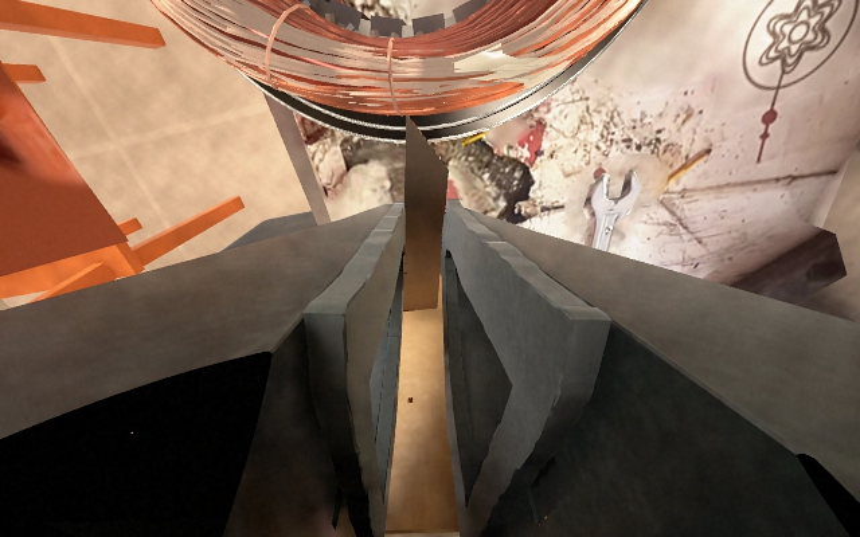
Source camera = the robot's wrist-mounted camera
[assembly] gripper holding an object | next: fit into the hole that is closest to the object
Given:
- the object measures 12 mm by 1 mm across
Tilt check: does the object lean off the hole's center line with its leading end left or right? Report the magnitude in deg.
left, 10 degrees
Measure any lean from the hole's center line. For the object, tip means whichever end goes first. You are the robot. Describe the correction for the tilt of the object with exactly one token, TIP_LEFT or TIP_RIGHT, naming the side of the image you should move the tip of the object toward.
TIP_RIGHT
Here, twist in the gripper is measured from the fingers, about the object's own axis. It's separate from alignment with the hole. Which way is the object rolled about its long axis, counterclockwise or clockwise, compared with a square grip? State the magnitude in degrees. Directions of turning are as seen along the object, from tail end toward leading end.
counterclockwise, 3 degrees
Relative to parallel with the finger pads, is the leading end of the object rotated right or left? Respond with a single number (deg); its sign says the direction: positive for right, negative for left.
1
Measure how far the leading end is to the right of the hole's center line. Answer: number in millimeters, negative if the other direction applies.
1.7
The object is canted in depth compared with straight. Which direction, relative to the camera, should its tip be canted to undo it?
Toward the camera
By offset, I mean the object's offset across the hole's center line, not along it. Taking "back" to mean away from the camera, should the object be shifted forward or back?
back
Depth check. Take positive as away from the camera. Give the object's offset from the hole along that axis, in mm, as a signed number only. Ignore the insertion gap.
-3.9
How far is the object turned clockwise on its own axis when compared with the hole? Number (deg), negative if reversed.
-4
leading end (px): (419, 308)
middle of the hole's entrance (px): (414, 308)
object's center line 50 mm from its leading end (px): (422, 181)
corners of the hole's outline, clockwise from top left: (396, 307), (432, 304), (432, 308), (396, 312)
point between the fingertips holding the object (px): (423, 225)
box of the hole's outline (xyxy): [396, 304, 432, 312]
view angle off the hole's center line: 40 degrees
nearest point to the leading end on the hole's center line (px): (411, 301)
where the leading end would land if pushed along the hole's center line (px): (421, 315)
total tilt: 12 degrees
